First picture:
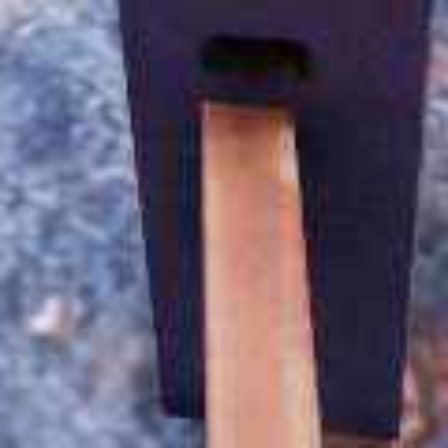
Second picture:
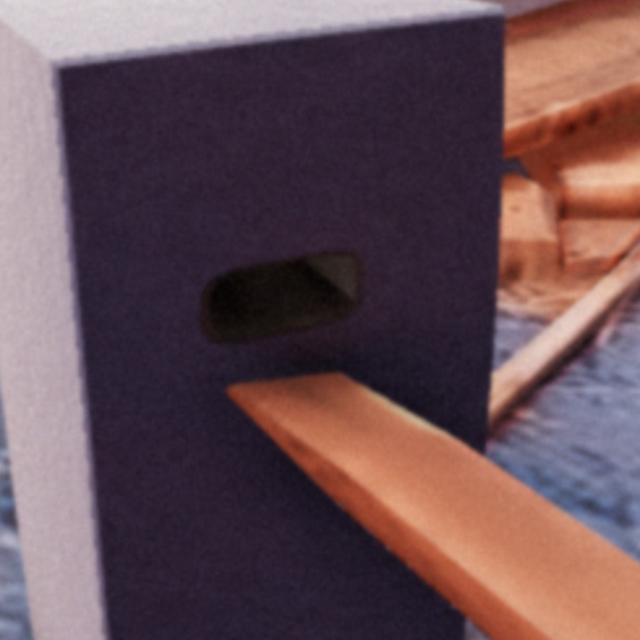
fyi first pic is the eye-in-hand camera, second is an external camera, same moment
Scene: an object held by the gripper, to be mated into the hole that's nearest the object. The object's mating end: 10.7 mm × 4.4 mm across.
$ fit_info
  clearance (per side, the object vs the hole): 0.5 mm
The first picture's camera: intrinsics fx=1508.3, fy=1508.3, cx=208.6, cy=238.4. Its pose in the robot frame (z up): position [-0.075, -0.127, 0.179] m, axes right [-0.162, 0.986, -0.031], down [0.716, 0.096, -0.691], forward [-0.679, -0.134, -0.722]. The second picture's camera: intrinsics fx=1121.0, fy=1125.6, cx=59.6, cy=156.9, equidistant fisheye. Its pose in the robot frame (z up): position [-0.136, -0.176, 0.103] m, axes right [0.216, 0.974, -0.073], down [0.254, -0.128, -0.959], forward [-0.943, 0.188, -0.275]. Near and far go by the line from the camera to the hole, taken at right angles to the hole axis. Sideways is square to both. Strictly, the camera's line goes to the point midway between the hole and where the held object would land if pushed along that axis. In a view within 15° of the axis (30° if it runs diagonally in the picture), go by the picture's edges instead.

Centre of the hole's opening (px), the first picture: (254,57)
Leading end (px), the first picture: (247,108)
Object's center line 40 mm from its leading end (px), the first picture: (256,394)
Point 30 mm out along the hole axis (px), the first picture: (212,248)
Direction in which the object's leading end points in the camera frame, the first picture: [-0.01, -0.76, 0.65]
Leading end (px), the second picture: (286,382)
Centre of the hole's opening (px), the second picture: (283,297)
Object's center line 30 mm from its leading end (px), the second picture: (570,610)
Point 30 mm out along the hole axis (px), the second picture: (507,507)
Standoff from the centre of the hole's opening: 2 mm
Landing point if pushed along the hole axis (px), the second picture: (275,371)
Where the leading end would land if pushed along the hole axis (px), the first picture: (249,96)

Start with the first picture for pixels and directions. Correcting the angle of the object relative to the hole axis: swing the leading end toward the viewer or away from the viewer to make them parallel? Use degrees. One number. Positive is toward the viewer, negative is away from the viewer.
-1

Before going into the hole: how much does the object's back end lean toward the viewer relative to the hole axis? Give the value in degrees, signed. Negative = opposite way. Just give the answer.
-1

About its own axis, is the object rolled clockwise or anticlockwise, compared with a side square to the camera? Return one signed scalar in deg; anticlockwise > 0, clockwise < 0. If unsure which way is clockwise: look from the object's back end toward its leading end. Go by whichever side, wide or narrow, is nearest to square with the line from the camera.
-12

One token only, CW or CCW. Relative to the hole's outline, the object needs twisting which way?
CCW

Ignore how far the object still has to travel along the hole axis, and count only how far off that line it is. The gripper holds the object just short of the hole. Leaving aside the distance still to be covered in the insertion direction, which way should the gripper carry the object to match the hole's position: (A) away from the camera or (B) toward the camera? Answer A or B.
B

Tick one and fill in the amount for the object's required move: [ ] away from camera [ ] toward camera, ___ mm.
Toward camera, 6 mm
